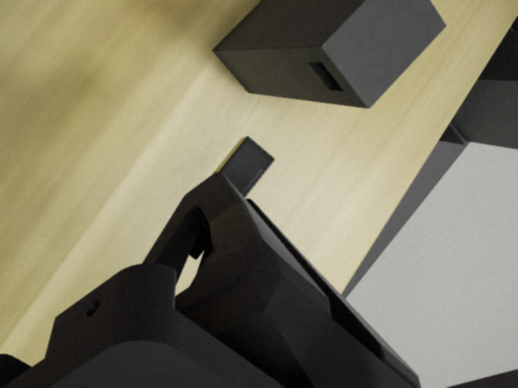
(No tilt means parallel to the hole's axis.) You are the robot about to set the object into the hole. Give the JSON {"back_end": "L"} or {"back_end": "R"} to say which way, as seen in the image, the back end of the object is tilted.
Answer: {"back_end": "R"}

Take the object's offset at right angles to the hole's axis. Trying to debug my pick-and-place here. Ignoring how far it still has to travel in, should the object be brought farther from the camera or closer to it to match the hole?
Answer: Closer
